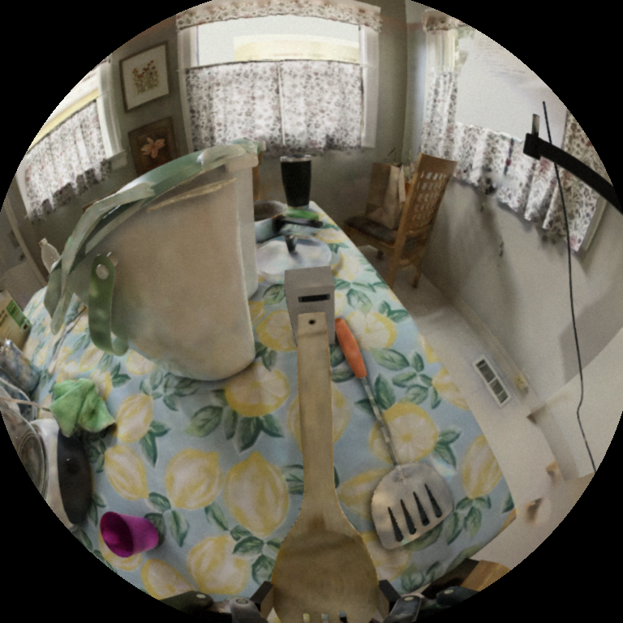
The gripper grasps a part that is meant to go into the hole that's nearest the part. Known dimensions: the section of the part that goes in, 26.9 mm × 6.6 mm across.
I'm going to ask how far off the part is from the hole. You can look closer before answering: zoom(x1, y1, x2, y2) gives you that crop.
zoom(240, 270, 370, 400)
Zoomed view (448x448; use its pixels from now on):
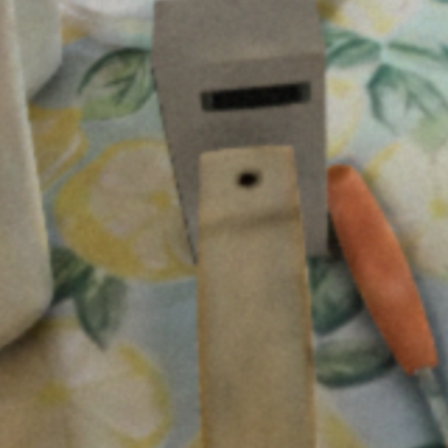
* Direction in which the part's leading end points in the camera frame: [-0.04, -0.70, 0.72]
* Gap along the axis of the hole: 20.1 mm
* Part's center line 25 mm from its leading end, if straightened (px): (250, 222)
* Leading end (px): (245, 153)

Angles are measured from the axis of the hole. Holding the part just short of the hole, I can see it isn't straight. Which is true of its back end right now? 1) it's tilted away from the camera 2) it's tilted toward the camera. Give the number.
2

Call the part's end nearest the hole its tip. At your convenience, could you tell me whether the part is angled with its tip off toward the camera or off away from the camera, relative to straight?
Away
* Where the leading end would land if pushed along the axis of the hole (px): (241, 104)
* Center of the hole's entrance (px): (255, 97)
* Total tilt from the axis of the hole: 2°
